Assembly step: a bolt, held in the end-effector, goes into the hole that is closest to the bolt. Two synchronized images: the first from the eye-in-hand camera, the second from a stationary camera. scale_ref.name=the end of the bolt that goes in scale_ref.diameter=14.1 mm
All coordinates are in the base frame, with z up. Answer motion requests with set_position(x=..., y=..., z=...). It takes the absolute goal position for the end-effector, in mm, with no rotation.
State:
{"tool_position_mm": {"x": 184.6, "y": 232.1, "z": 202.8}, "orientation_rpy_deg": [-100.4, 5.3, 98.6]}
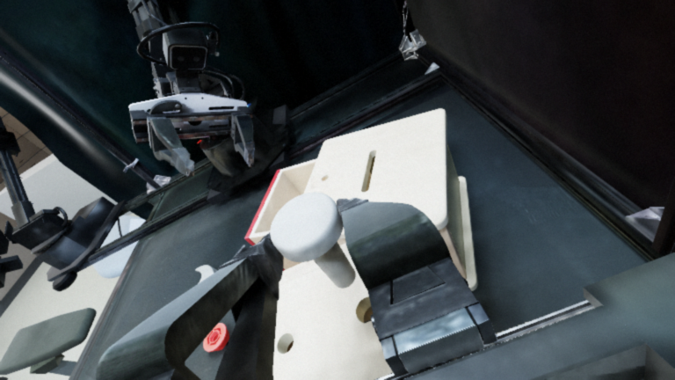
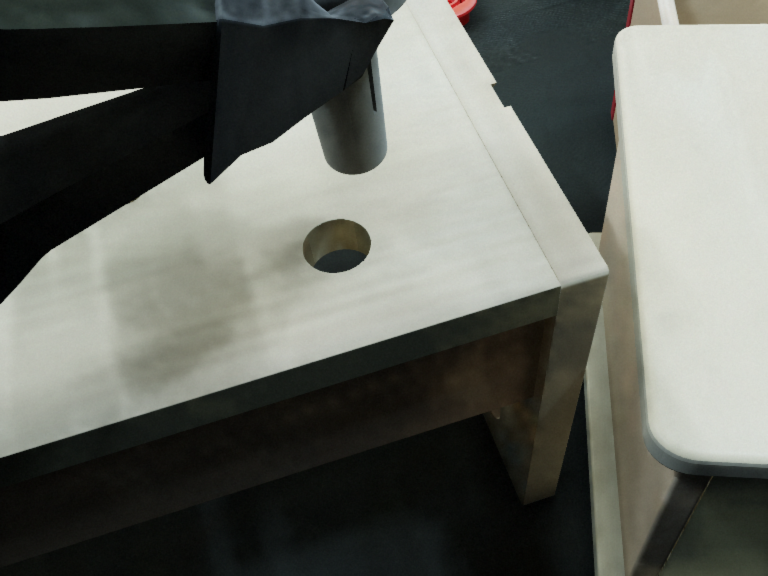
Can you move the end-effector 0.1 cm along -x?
set_position(x=183.6, y=232.1, z=202.8)
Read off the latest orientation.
[-100.4, 5.3, 98.6]
